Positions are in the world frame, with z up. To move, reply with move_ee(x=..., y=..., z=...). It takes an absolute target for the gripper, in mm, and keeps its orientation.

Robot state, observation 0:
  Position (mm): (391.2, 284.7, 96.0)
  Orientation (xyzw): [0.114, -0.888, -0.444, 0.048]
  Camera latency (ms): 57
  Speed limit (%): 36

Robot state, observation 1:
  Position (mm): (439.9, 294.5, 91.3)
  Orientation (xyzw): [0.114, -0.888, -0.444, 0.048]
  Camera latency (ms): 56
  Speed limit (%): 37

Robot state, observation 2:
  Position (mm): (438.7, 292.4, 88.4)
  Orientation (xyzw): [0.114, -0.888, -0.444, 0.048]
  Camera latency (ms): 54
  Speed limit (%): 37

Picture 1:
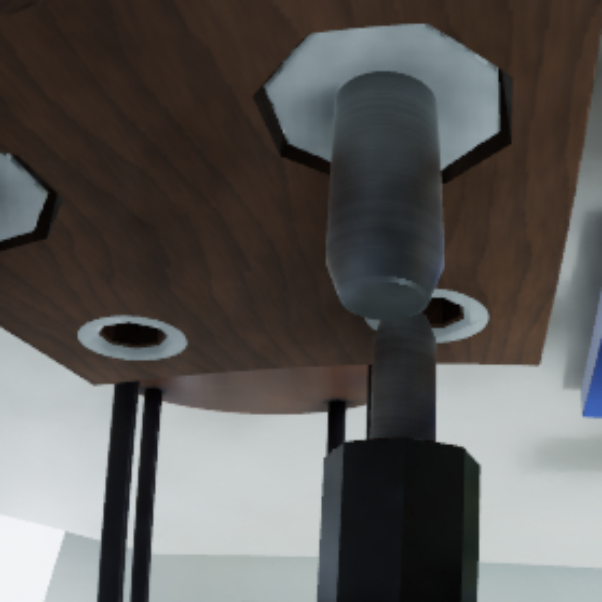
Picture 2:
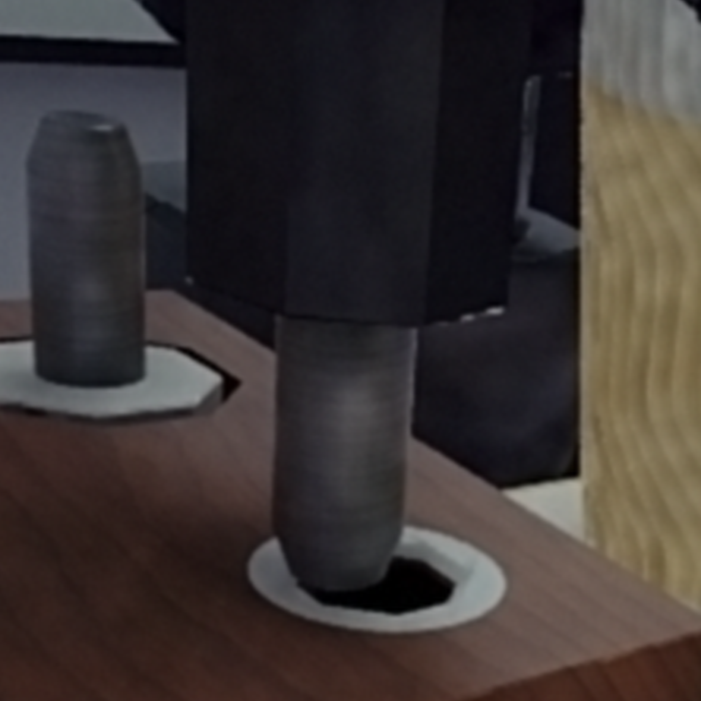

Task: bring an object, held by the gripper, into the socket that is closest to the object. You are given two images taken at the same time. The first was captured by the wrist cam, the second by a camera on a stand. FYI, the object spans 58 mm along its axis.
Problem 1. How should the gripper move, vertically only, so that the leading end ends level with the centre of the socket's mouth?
move_ee(x=438.7, y=292.4, z=87.9)
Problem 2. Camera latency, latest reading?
54 ms
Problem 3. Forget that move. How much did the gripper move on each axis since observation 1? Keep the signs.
(-1.2, -2.1, -2.9)
